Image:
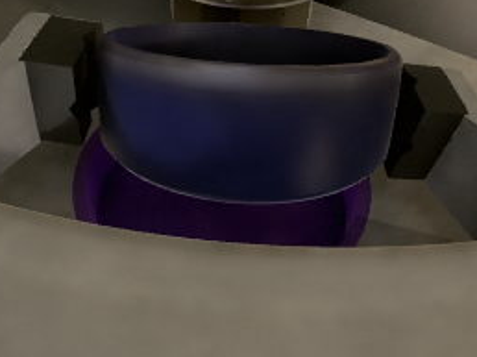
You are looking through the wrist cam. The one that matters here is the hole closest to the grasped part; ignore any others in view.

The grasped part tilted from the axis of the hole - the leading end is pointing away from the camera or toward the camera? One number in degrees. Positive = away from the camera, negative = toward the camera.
-24

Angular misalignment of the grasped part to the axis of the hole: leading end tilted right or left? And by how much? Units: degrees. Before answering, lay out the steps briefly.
Leading end at (244, 137)
20 mm back along its center line: (250, 37)
If it were straight, that would be at (249, 54)
The difference has a component of 1.2 px right
At about 5.54 px/mm, that's 1.2 / 5.54 = 0.2 mm
Its tail end leans asin(0.2 / 20) = 1° that way, so its leading end points left
Answer: left, 1°

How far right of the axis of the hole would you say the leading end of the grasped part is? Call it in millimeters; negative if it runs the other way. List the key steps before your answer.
Leading end at (244, 137), hole at (222, 169)
Gap along the axis ≈ 11.2 mm
Pushed straight in, it lands at (242, 172)
Its miss has a component of 20.4 px right
Scale that way ≈ 4.57 px/mm
Offset = 20.4 / 4.57 = 4.5 mm
Answer: 4.5

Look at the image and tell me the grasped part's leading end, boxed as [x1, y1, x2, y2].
[103, 98, 384, 208]

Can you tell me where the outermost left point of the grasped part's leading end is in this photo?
(109, 127)

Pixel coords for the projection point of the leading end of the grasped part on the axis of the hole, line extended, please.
(222, 133)
